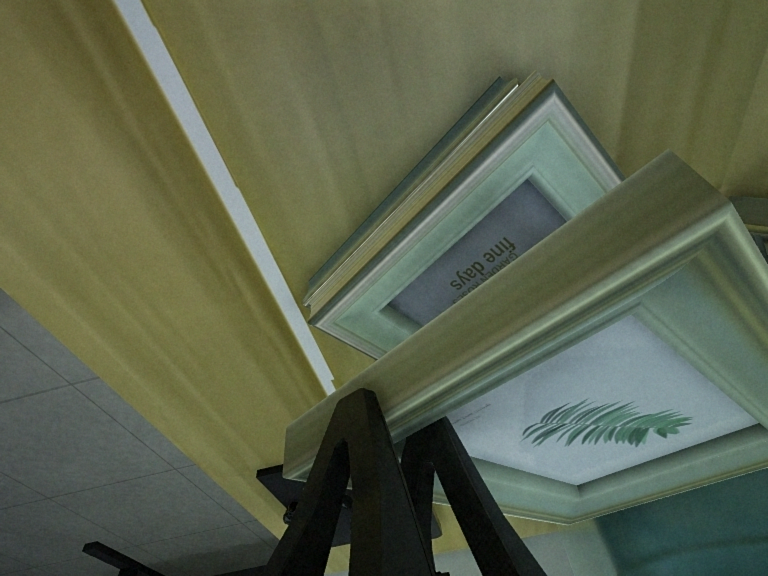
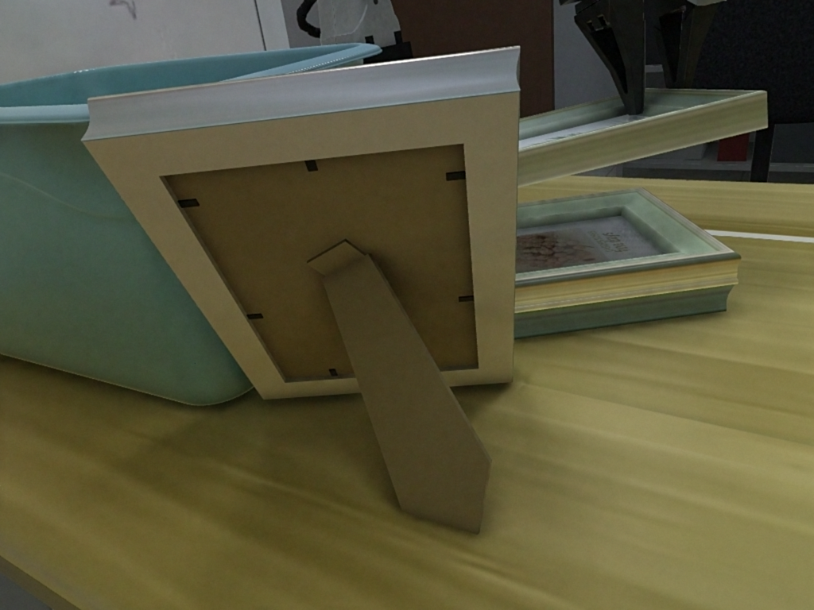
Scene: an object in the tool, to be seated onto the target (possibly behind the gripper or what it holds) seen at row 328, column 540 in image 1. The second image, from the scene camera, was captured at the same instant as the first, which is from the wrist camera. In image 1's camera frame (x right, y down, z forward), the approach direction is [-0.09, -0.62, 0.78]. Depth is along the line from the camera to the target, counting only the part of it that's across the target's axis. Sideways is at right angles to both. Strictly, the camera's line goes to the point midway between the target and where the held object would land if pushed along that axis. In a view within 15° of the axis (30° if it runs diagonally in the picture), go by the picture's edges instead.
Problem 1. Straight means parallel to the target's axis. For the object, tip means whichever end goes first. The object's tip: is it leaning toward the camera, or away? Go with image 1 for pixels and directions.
toward
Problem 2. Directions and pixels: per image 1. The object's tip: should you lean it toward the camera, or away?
away
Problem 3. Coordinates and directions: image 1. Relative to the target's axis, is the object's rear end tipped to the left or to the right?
Left
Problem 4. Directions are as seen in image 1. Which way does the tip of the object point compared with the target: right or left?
Right
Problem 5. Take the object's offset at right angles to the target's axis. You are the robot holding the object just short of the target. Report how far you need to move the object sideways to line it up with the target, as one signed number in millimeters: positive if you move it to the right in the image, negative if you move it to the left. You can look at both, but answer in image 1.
+2 mm
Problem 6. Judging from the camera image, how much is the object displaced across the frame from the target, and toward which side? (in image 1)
2 mm toward the left
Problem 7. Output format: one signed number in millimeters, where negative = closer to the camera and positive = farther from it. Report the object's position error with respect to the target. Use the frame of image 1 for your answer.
-6
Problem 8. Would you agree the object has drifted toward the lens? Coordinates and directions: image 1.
Yes
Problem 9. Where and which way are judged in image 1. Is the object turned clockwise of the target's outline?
No.
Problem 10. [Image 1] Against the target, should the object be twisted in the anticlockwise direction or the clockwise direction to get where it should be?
clockwise
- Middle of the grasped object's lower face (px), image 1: (581, 409)
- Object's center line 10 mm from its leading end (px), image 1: (592, 432)
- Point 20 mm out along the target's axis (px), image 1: (556, 357)
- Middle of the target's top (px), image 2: (544, 232)
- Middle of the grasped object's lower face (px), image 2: (552, 155)
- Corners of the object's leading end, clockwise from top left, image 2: (398, 175), (649, 114), (767, 127), (416, 212)
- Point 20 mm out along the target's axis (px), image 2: (543, 204)
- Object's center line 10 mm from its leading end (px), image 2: (549, 139)
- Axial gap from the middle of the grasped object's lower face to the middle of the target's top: 52 mm
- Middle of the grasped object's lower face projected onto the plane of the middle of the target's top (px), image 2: (553, 231)
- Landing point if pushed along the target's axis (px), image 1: (533, 323)
